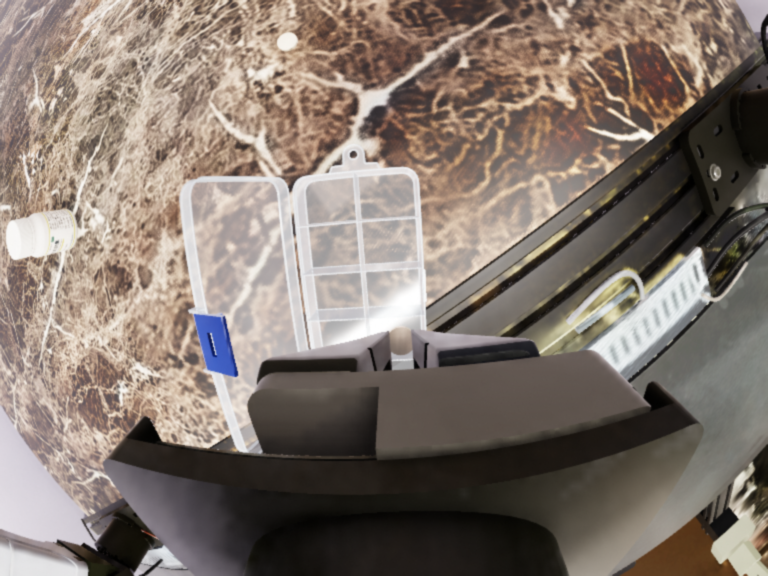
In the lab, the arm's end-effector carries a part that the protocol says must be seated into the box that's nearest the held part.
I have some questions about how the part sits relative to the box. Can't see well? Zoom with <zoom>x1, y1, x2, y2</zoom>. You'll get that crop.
<zoom>340, 230, 500, 390</zoom>
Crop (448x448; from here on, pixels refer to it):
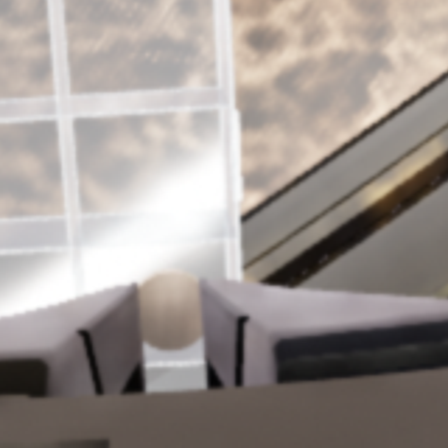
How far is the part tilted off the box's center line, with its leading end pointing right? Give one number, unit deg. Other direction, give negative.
-1
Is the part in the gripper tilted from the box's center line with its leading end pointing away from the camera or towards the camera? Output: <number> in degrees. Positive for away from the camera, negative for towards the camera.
7
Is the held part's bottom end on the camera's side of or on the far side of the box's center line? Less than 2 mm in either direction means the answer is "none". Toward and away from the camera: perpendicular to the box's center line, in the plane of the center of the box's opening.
far side
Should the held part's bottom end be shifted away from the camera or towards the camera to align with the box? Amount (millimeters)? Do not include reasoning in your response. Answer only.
towards, 10 mm
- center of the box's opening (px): (149,178)
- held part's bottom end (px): (169,305)
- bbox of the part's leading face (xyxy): [129, 266, 209, 343]
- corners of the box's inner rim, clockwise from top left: (61,118), (229,108), (235,236), (72,246)
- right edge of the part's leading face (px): (210,304)
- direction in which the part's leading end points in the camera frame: [0.01, -0.13, 0.99]
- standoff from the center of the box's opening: 34 mm
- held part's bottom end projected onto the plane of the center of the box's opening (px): (166,232)
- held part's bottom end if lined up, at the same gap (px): (148,241)
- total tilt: 7°
